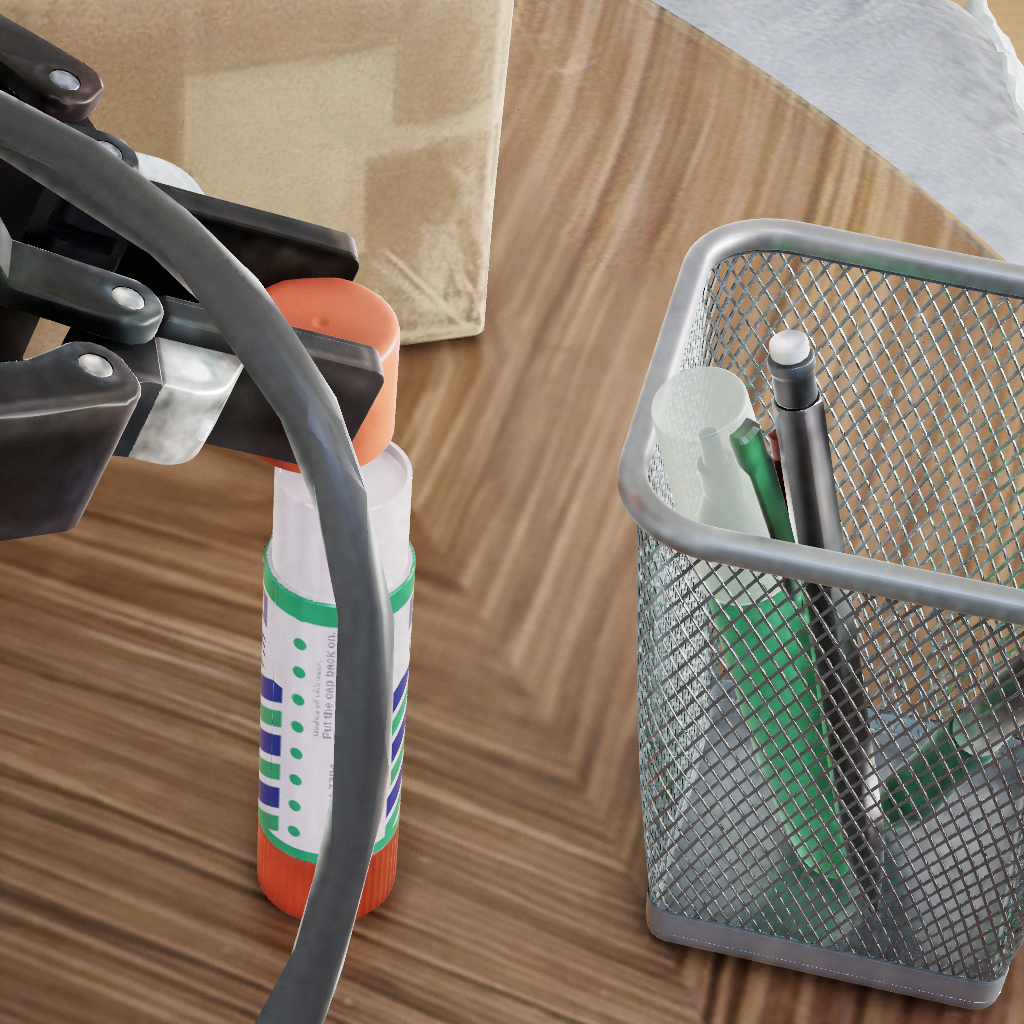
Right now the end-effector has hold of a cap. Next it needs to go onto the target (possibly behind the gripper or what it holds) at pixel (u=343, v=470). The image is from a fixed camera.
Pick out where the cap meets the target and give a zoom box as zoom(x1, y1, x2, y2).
zoom(130, 240, 520, 630)
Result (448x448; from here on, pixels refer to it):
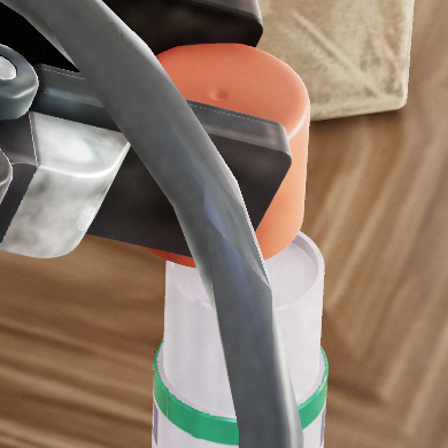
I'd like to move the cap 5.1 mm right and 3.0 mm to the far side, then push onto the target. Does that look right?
Not yet. Tilt the cap's upper end 3 degrees to the far side, pivoting on its bottom. Then make that move, and guide it straight on.
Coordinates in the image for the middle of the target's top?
(245, 264)
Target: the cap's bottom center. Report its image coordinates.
(212, 210)
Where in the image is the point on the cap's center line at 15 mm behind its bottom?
(216, 130)
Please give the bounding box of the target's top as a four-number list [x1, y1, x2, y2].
[166, 215, 324, 314]
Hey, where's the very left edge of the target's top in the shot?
(165, 261)
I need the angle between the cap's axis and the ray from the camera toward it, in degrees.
49
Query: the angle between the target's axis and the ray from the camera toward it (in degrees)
51
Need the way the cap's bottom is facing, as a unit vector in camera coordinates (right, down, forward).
[-0.08, 0.73, 0.67]
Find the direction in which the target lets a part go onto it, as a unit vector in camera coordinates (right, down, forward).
[-0.07, 0.77, 0.63]
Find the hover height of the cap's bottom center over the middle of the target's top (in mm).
12.2
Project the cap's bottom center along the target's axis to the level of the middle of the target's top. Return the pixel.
(210, 276)
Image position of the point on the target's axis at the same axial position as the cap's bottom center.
(248, 198)
